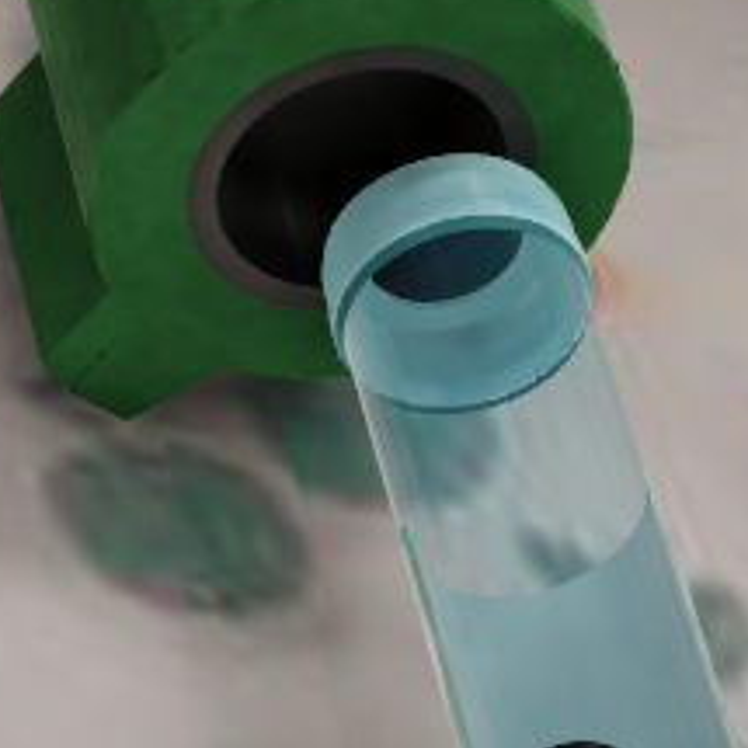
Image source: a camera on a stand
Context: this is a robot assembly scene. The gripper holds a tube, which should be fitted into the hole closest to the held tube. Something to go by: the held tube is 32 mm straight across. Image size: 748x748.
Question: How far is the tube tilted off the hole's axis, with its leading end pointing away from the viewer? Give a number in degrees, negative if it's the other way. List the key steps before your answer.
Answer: If it were straight, the tube would be seen about 45° from end-on
It's seen about 44° from end-on
Its rear end leans 45 - 44 = 1° toward the viewer, so its leading end points away from the viewer
=> +1
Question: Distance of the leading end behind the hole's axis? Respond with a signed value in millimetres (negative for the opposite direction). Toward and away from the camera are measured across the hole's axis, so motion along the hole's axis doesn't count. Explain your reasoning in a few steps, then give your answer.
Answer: Leading end at (442, 240), hole at (362, 180)
Gap along the axis ≈ 4.1 mm
Pushed straight in, it lands at (434, 217)
Its miss has a component of 57.5 px away from the viewer
Scale that way ≈ 5.81 px/mm
Offset = 57.5 / 5.81 = 9.9 mm
=> +9.9
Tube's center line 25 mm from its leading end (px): (484, 379)
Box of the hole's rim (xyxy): [216, 69, 507, 287]
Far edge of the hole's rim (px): (393, 279)
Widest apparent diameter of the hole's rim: 297 px
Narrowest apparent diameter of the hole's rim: 210 px
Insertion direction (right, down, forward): [-0.16, -0.66, 0.73]
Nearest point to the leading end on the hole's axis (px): (368, 202)
